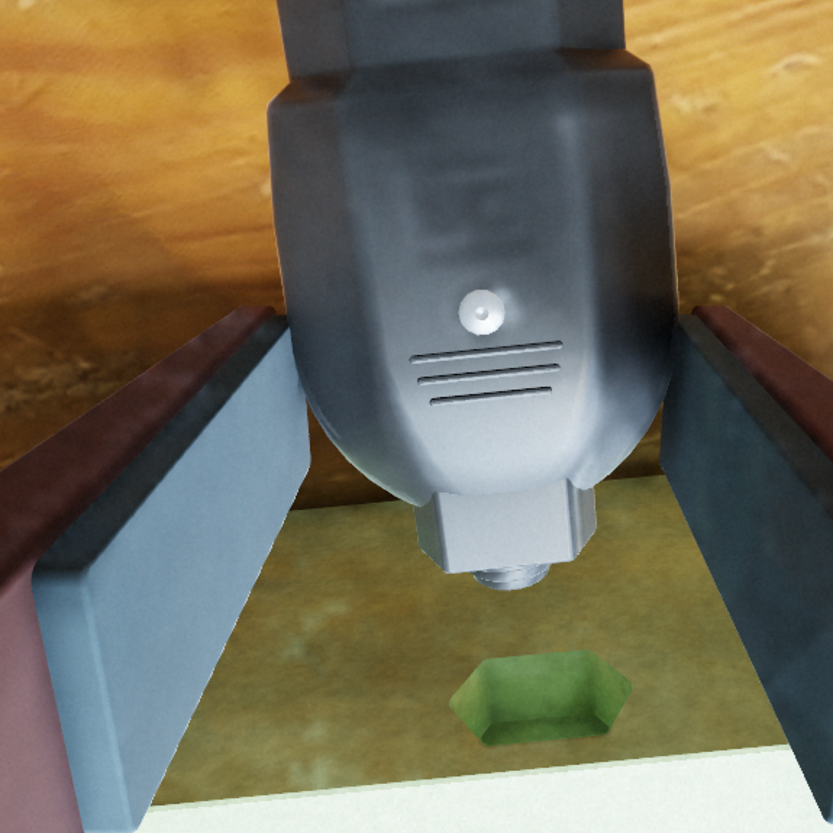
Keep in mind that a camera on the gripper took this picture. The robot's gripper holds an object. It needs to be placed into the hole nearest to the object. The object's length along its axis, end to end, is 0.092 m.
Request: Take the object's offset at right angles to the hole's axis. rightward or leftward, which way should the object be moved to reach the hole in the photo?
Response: rightward
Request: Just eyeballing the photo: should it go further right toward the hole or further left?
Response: It should go further right.
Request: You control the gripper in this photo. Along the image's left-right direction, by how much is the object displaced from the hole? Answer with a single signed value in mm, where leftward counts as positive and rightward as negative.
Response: +2.4 mm
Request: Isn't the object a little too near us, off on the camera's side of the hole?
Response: Yes
